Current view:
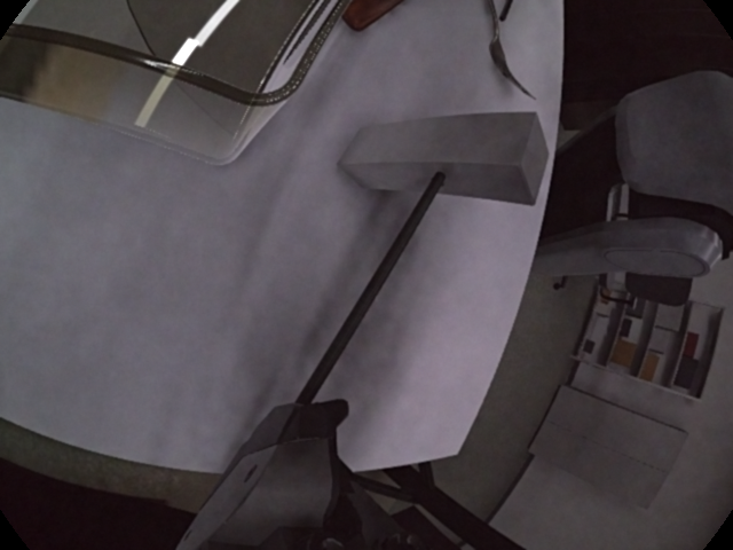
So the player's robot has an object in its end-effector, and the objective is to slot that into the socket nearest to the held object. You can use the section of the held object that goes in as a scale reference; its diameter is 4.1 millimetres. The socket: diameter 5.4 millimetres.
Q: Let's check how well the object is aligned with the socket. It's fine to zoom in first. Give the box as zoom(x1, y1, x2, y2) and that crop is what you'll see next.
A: zoom(380, 120, 500, 240)
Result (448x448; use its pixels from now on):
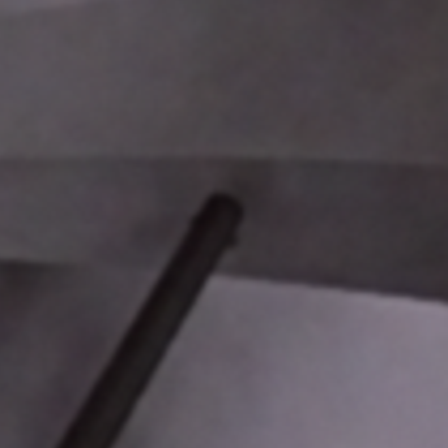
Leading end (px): (229, 200)
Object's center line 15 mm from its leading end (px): (156, 325)
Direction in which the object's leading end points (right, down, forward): [0.52, -0.85, 0.11]
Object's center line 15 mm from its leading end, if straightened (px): (165, 330)
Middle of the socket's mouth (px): (213, 231)
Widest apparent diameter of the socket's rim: 54 px
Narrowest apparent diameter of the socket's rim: 25 px
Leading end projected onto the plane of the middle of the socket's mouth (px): (231, 197)

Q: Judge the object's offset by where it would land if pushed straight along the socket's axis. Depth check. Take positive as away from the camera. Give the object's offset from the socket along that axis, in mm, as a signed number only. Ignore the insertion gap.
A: -7.7

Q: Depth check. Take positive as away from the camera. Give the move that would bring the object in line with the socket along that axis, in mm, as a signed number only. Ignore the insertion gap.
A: +7.7

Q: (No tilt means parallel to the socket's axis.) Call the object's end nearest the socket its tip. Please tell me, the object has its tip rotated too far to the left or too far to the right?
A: Too far to the right.
